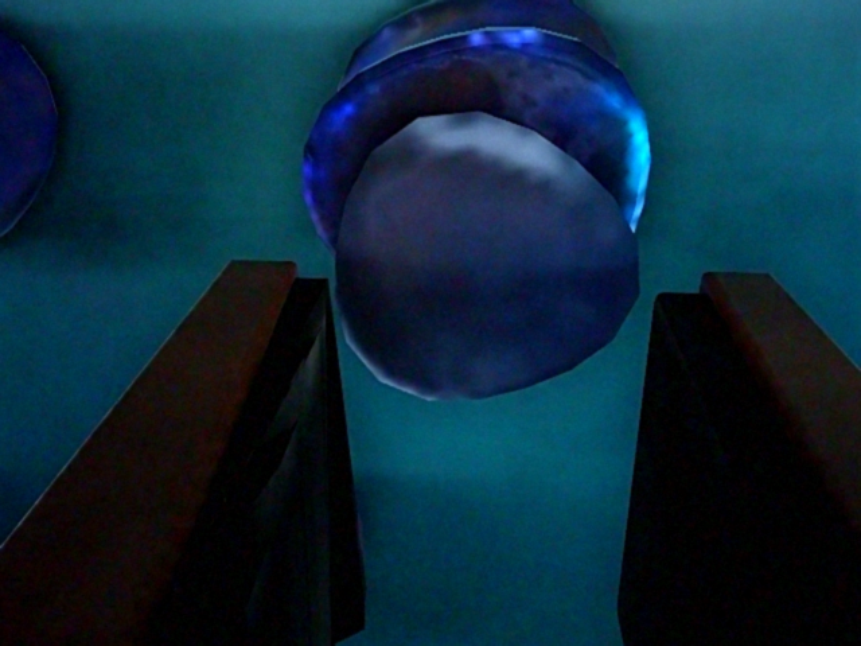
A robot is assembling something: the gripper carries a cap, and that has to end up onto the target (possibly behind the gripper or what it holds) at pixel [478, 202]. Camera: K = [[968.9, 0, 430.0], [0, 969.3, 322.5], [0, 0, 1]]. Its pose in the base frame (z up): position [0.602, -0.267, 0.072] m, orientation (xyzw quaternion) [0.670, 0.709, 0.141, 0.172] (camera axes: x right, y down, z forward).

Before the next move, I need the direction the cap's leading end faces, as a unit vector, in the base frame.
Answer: [0.01, -0.03, -1.00]
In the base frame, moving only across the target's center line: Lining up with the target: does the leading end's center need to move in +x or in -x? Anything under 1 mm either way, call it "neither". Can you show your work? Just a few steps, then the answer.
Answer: Move right ≈ -0.1 mm, along [-0.04, 1.00, 0.00]
Move away from the camera ≈ -3.4 mm, along [1.00, 0.04, 0.00]
x: -0.1 × -0.04 + -3.4 × 1.0 = -3.4 mm
Answer: -x
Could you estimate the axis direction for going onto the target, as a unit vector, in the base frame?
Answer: [0.00, 0.00, -1.00]
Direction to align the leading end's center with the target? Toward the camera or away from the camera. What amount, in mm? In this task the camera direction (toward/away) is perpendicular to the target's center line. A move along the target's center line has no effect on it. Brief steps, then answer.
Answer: Leading end at (478, 264), target at (478, 202)
Gap along the axis ≈ 2.6 mm
Pushed straight on, it lands at (479, 249)
Its miss has a component of 47.2 px away from the camera
Scale that way ≈ 14.01 px/mm
Offset = 47.2 / 14.01 = 3.4 mm
Answer: 3.4 mm toward
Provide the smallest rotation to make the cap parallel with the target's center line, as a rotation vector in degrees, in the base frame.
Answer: [2, 0, 0]
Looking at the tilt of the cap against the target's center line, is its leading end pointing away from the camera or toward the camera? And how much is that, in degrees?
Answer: 0°
